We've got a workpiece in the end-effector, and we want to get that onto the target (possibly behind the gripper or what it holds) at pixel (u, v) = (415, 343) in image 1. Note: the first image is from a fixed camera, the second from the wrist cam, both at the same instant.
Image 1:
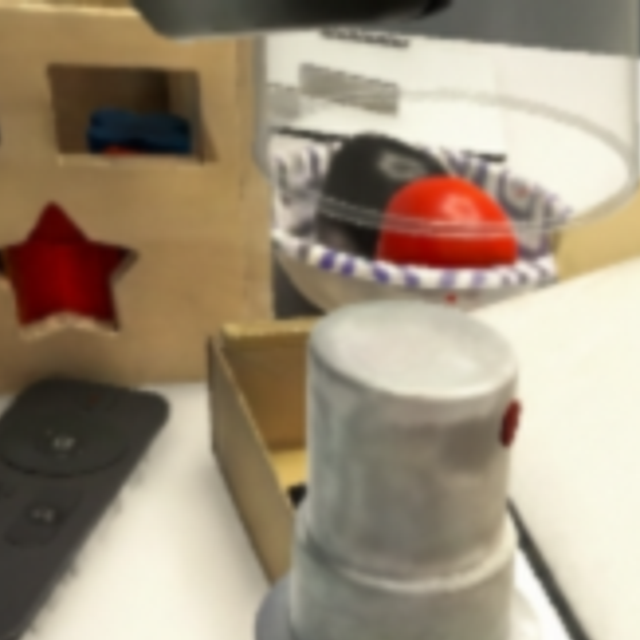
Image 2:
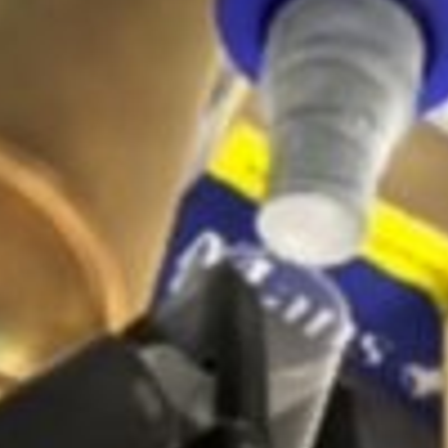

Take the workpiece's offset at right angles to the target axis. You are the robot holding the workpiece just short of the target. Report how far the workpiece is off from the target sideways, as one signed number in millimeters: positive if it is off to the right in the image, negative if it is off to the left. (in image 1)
+2.0 mm
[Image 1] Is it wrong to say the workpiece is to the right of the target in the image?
No
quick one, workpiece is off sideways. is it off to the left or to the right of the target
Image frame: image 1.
to the right
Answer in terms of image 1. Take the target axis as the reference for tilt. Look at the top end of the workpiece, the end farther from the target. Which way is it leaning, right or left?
Left
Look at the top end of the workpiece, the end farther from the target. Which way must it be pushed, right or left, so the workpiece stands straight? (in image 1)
Right
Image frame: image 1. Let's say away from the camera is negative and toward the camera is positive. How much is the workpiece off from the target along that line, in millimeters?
+5.0 mm
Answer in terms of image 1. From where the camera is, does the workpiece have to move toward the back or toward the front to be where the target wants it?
back
